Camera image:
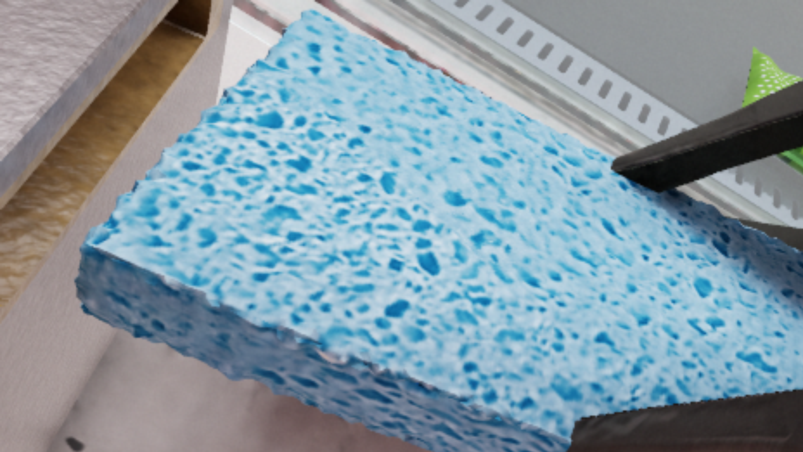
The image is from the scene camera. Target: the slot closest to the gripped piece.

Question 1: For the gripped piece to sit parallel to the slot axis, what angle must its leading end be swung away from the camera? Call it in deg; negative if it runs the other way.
-6

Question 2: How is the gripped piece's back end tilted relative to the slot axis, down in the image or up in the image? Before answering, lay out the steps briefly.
Leading end at [206, 132]
50 mm back along its center line: [477, 254]
If it were straight, that would be at [480, 237]
The difference has a component of 16.0 px down in the image
At about 5.41 px/mm, that's 16.0 / 5.41 = 3.0 mm
Its back end leans asin(3.0 / 50) = 3° that way, so its leading end points up in the image
Final answer: down

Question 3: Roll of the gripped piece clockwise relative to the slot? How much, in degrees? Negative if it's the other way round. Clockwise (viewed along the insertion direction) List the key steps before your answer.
Across its leading end, its midline runs from [201, 169] to [211, 91]
Matched to the slot, that would run from [201, 169] to [211, 91]
So it's rolled about 0°
Final answer: 0
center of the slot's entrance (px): [126, 104]
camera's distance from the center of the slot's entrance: 14.5 cm
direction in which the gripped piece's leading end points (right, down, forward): [-0.90, -0.40, -0.19]
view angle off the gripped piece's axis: 73°
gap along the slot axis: 12.4 mm
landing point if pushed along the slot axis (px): [128, 102]
